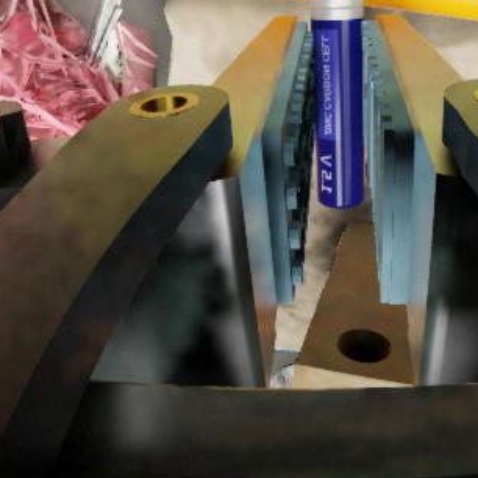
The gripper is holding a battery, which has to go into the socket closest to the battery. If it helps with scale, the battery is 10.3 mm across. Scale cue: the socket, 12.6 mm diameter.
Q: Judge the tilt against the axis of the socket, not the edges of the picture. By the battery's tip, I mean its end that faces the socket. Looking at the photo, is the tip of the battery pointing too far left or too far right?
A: It's pointing too far right.
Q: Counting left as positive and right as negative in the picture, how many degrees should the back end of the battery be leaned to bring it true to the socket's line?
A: -7°
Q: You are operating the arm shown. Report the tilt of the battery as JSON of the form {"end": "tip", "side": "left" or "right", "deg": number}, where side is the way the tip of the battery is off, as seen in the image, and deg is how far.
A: {"end": "tip", "side": "right", "deg": 7}
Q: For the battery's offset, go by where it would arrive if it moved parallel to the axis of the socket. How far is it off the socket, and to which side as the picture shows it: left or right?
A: 9.3 mm to the left
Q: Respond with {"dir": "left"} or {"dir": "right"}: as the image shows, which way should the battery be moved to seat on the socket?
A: {"dir": "right"}
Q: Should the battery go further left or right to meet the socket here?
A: right
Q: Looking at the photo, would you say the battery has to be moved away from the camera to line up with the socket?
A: No
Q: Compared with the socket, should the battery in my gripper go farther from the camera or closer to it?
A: It should go closer to the camera.
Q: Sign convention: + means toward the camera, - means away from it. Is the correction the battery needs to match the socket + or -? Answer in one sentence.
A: The correction is +.
